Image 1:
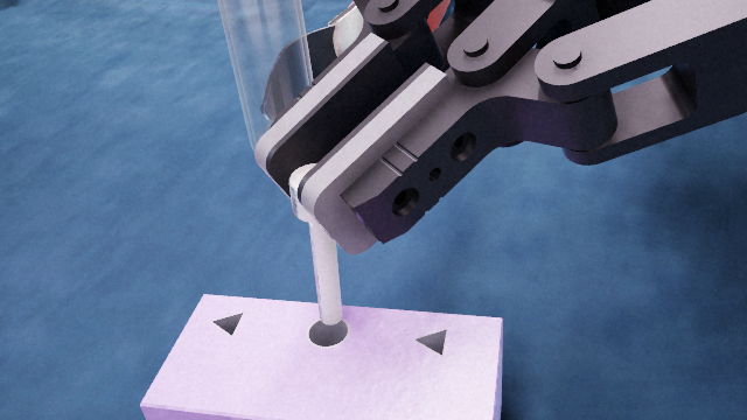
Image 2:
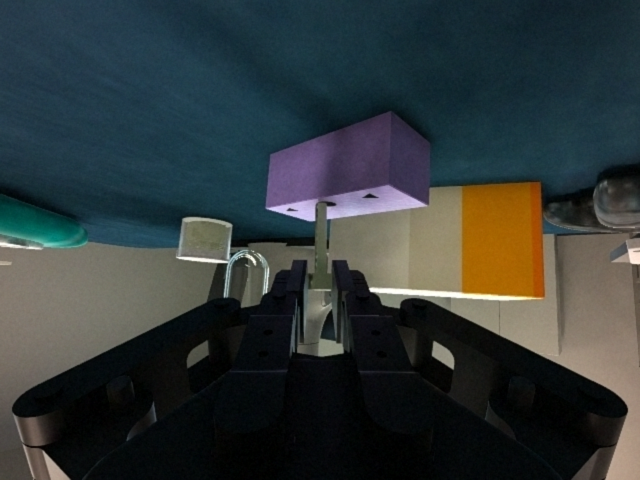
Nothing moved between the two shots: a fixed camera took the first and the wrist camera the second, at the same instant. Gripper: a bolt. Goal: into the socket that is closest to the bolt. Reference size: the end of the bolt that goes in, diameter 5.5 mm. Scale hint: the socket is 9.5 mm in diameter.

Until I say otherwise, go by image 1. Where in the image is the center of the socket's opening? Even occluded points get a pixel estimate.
(328, 331)

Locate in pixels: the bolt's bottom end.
(331, 317)

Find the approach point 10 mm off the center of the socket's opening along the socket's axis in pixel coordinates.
(322, 301)

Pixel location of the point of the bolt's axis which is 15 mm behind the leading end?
(326, 272)

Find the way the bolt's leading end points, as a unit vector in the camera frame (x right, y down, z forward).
[0.04, 0.79, 0.61]

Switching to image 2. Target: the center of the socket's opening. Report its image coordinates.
(326, 204)

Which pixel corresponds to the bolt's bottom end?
(321, 203)

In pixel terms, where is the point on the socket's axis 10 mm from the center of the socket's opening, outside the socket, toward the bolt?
(325, 223)

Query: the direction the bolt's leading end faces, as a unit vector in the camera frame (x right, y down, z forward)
[0.01, -0.98, 0.19]

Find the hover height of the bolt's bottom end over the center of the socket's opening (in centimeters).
0.09

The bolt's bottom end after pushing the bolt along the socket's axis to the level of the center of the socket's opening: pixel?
(321, 202)

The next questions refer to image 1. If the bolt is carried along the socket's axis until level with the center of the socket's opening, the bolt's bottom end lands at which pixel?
(331, 320)

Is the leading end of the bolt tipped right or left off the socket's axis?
left

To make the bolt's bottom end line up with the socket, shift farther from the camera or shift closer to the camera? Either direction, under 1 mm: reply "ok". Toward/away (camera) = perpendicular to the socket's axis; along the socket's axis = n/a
closer

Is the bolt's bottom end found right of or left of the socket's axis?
right

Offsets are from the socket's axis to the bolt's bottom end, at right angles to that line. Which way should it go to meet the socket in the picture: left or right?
Left
